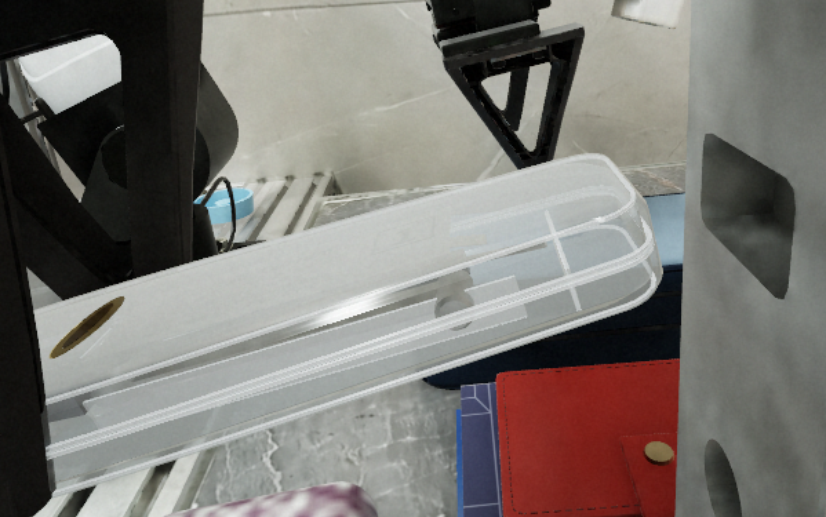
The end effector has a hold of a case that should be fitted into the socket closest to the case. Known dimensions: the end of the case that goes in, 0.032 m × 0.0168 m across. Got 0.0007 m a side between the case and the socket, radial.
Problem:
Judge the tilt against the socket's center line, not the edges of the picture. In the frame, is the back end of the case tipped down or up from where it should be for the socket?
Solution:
down
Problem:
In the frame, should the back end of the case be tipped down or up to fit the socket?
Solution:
up
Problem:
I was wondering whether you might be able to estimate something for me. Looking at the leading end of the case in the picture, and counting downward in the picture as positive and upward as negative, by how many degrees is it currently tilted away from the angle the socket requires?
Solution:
-12°
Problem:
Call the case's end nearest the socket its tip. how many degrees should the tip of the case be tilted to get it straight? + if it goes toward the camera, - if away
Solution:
-5°
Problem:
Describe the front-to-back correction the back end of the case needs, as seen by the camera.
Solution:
Leaning toward the camera
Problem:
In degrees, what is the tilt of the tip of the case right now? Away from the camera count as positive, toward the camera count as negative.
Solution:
-5°
